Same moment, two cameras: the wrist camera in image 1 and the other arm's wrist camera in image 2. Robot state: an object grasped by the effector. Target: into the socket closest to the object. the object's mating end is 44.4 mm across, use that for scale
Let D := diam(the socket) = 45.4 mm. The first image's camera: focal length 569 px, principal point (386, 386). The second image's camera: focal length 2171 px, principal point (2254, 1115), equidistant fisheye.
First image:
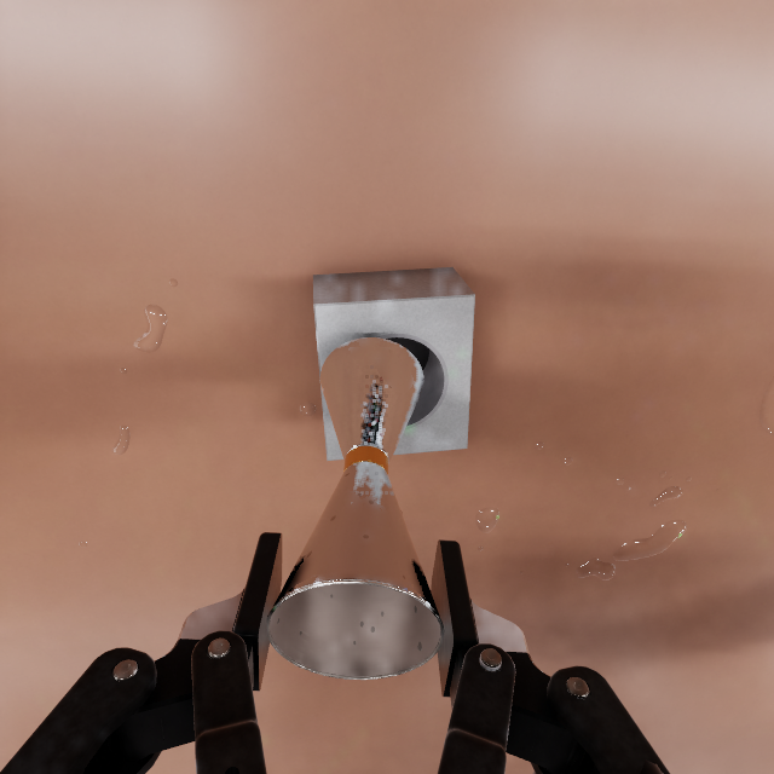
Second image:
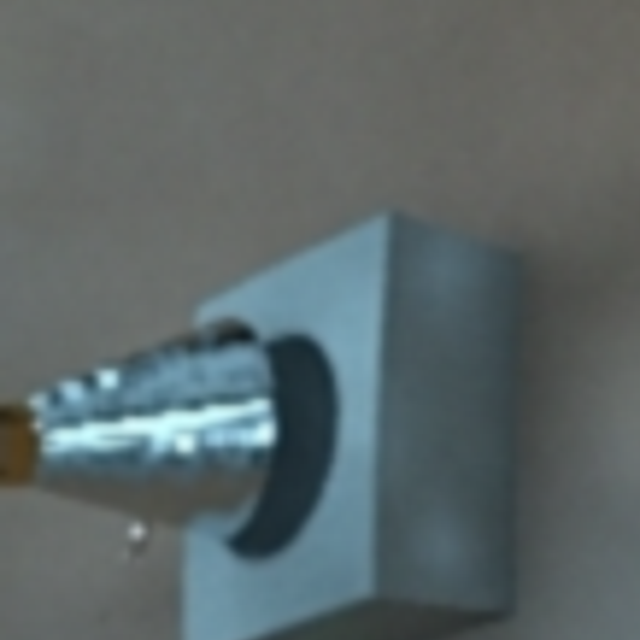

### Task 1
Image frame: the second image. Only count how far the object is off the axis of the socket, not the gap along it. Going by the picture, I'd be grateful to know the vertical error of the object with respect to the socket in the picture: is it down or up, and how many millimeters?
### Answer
Up, 1.9 mm

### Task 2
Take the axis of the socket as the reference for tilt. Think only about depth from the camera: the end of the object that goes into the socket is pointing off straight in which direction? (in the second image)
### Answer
Toward the camera

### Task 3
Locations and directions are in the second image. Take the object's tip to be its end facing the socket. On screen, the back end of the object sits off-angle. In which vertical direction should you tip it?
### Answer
Up

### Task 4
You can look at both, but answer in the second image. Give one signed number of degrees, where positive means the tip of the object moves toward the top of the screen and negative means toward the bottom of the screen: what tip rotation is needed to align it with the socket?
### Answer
-11

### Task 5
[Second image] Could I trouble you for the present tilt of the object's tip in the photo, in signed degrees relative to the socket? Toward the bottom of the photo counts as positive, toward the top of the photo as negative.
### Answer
-11°

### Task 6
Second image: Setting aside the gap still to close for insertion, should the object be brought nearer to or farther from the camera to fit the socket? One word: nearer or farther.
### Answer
nearer

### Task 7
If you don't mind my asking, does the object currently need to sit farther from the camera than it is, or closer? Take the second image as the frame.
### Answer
closer

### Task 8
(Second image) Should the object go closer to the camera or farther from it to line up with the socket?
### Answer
Closer
